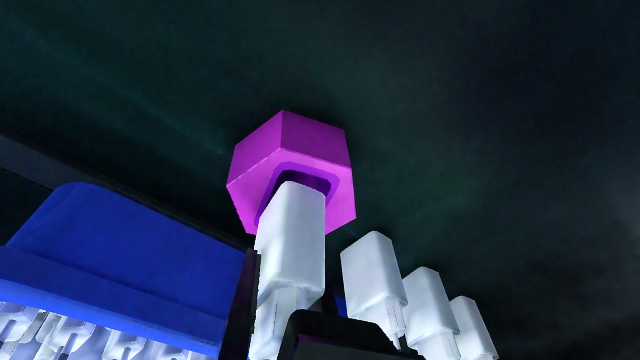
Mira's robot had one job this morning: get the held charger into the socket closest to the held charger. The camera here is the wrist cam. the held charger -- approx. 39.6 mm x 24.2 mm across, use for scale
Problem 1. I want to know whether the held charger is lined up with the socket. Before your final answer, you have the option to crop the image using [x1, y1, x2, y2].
[150, 70, 440, 360]
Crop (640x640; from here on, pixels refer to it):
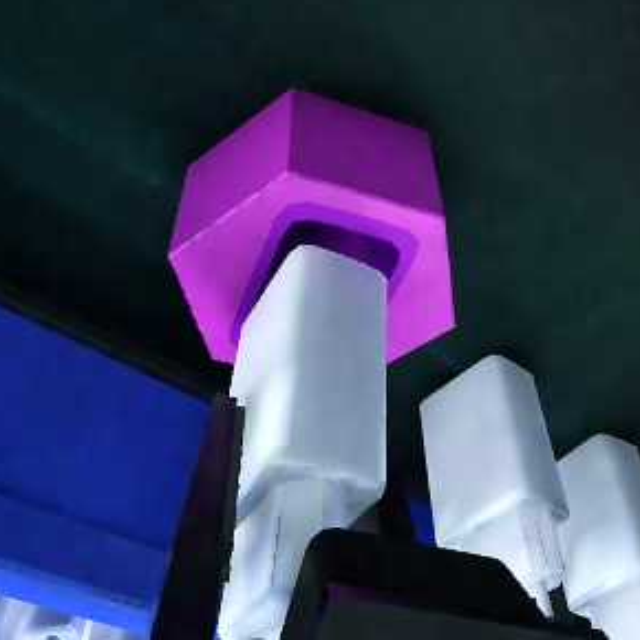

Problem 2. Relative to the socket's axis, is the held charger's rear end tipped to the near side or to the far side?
Far side

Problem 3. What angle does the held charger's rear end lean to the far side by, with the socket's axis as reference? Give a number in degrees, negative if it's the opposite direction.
3.1

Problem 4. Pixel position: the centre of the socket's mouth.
(319, 294)

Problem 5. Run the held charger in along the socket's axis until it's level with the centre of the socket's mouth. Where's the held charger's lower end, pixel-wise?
(311, 294)

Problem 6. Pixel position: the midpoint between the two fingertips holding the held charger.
(294, 445)

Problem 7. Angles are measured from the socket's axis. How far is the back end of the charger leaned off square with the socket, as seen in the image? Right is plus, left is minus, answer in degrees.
-3.9°

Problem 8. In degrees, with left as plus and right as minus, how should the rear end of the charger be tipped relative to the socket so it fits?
-3.9°

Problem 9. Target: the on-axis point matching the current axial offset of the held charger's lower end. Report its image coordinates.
(319, 305)

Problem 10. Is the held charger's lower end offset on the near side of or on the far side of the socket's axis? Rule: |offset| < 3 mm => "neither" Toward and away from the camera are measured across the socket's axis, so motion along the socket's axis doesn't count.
neither

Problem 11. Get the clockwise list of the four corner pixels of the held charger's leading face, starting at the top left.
(299, 235), (394, 272), (321, 363), (235, 334)

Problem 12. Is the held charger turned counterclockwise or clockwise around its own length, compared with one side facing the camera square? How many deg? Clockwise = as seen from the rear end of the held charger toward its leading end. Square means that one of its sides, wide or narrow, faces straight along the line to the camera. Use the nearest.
Clockwise, 21.0°

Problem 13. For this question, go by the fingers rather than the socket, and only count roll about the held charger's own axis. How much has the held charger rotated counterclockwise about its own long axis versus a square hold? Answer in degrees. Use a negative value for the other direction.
-7.6

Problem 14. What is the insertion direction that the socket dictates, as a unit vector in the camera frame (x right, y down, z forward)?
[-0.05, -0.65, 0.76]

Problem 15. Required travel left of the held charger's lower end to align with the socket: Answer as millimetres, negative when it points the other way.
-2.0

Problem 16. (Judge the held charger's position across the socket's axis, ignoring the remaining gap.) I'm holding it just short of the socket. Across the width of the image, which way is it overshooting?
To the left.

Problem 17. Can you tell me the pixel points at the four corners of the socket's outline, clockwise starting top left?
(291, 213), (408, 245), (342, 362), (238, 339)

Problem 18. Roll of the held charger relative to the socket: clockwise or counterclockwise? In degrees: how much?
Clockwise, 6.2°

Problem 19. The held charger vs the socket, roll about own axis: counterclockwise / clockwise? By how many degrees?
Clockwise, 6.2°

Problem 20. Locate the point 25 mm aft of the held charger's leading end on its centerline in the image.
(302, 390)

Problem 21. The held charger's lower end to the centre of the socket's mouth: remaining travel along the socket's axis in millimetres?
3.6 mm

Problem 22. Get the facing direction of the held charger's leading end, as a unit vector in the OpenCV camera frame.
[0.02, -0.69, 0.72]

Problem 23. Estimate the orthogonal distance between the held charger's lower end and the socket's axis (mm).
2.0 mm

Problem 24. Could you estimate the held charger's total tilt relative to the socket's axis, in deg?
5.0°
